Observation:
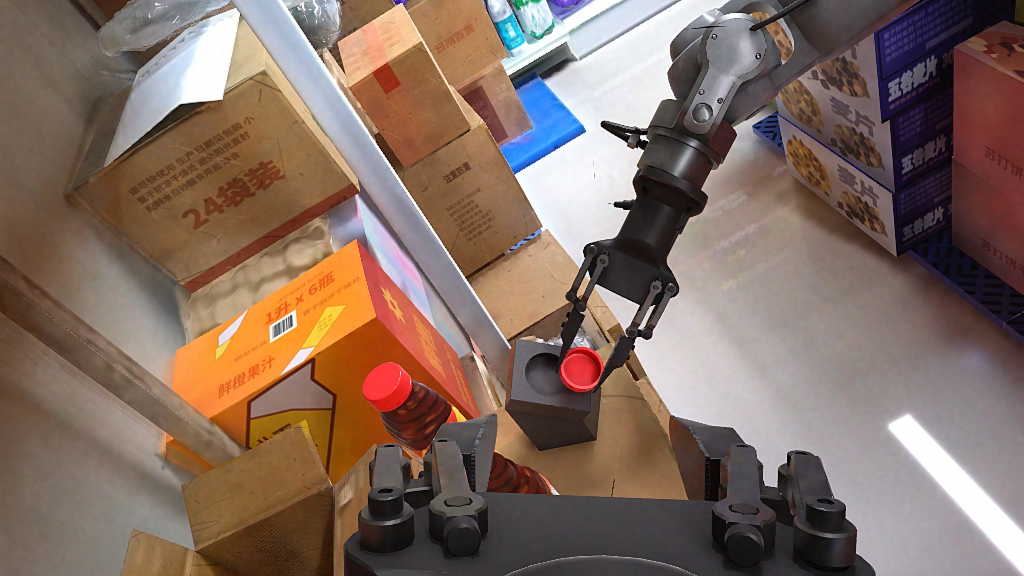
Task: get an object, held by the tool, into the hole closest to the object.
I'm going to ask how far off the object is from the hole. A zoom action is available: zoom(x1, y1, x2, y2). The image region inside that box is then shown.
zoom(480, 280, 650, 450)
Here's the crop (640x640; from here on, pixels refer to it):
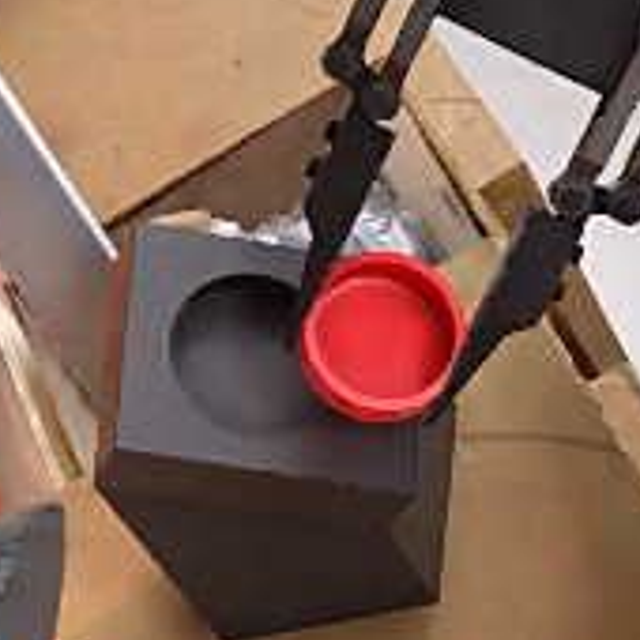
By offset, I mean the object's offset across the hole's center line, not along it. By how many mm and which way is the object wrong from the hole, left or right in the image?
26 mm right
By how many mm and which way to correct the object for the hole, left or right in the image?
26 mm left
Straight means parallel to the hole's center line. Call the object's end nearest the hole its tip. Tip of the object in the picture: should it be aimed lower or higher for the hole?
lower
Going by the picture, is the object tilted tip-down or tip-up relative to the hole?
tip-up
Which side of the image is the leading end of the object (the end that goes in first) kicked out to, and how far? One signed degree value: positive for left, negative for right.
-8°
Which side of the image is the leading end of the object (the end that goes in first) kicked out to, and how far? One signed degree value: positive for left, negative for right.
-8°
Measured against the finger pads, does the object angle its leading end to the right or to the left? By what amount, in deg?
0°
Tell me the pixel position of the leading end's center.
(375, 346)
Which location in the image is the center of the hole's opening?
(254, 353)
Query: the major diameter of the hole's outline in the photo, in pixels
175 px
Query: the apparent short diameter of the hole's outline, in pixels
156 px
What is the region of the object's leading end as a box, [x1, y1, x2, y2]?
[298, 271, 451, 422]
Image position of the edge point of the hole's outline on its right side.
(338, 359)
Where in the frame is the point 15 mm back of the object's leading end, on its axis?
(383, 332)
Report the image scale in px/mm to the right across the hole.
3.8
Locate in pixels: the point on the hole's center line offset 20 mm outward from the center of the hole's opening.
(273, 324)
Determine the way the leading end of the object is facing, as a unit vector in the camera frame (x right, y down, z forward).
[-0.05, 0.34, 0.94]
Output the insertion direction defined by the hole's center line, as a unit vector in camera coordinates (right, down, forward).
[-0.19, 0.47, 0.86]
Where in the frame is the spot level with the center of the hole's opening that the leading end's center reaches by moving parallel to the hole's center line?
(355, 373)
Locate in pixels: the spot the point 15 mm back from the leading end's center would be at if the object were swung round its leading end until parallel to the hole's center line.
(391, 324)
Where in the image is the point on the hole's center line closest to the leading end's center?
(271, 326)
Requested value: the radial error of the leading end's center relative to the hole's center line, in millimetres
27 mm
